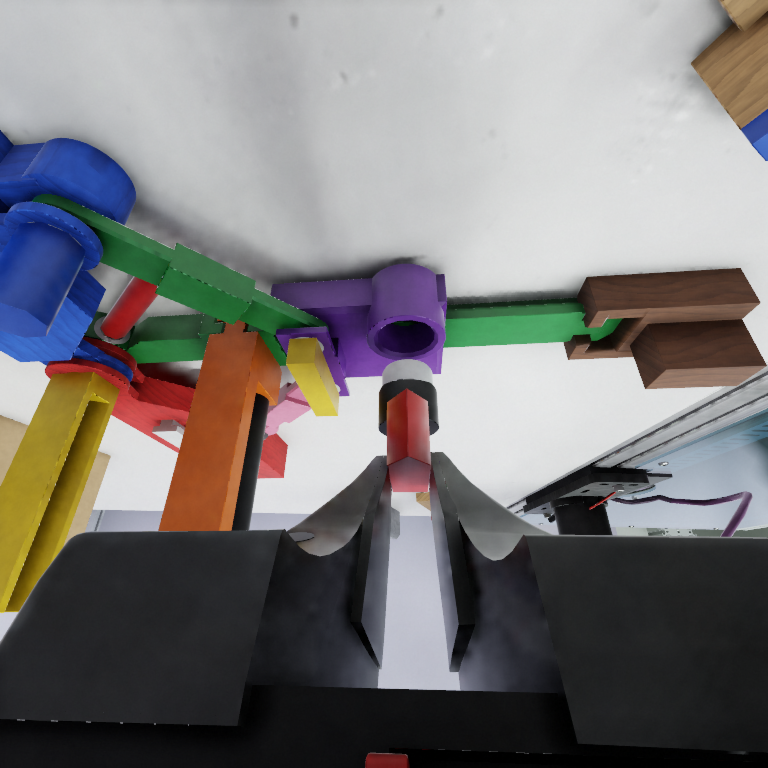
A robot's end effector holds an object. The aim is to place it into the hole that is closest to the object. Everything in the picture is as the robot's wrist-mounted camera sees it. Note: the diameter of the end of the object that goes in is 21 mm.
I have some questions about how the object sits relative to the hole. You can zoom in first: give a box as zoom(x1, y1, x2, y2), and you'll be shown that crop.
zoom(240, 290, 510, 560)
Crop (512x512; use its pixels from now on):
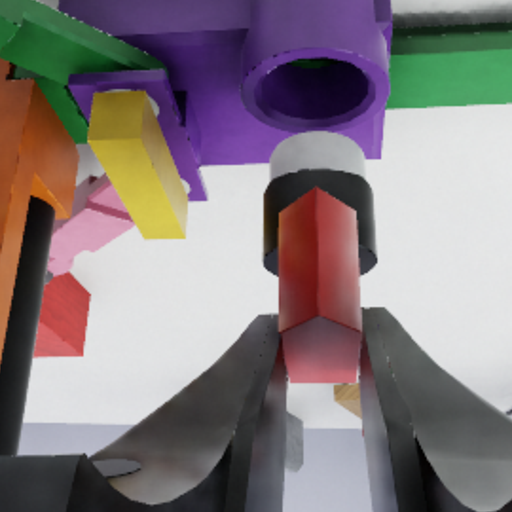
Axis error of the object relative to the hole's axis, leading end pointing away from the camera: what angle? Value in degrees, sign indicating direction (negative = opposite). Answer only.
-0.2
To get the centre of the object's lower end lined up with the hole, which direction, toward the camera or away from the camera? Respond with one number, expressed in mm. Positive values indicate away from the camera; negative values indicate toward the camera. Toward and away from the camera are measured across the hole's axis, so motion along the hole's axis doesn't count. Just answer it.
-3.7
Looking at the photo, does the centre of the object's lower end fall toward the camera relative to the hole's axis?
No
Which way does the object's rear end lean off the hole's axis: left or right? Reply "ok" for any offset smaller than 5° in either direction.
ok
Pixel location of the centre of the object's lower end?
(317, 152)
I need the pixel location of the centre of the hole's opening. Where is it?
(314, 95)
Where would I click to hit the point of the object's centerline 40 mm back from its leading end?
(321, 327)
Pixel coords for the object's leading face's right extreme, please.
(363, 151)
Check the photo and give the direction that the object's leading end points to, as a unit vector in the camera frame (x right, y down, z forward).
[0.01, -0.88, 0.47]
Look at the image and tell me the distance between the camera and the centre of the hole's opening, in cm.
17.0 cm
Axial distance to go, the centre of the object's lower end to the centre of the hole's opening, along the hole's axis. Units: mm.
13.0 mm
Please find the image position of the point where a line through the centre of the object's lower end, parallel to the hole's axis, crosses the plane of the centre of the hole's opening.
(315, 104)
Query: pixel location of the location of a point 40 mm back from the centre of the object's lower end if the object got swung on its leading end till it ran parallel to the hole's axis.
(322, 327)
